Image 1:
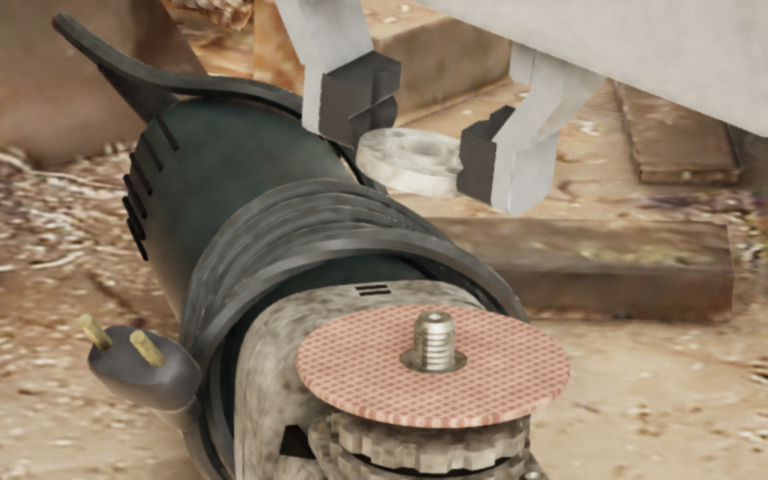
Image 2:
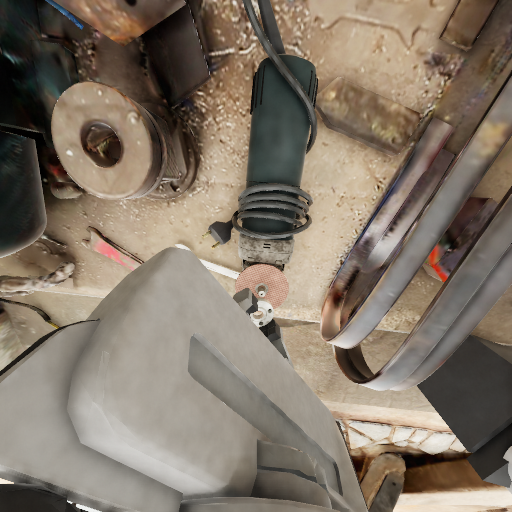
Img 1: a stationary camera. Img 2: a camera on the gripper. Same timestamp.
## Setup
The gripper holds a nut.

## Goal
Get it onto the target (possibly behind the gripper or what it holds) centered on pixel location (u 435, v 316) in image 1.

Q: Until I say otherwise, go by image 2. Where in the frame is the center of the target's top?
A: (261, 293)

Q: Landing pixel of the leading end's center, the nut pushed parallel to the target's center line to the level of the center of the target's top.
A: (258, 292)

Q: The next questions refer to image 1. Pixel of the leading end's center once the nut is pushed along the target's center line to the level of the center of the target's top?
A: (415, 315)

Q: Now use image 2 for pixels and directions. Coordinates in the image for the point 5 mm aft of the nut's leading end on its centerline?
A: (258, 314)

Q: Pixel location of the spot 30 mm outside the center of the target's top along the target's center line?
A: (261, 309)

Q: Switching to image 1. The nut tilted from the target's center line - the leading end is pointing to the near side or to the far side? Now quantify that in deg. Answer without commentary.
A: near side, 1°

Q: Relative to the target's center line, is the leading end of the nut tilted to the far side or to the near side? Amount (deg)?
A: near side, 1°

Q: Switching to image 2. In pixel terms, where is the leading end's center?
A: (257, 310)

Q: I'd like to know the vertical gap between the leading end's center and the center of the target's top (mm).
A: 35.5 mm

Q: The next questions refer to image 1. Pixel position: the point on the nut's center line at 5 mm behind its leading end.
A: (424, 151)

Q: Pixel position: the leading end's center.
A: (420, 172)

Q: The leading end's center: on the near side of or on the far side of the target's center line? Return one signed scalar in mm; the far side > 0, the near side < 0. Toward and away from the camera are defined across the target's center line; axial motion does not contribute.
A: 0.6

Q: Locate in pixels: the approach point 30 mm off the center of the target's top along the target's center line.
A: (440, 196)

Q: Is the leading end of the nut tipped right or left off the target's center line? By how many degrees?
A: left, 8°

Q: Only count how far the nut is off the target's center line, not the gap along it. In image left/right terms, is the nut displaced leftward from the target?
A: Yes

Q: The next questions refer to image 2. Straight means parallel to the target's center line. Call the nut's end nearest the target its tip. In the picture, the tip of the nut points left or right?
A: left
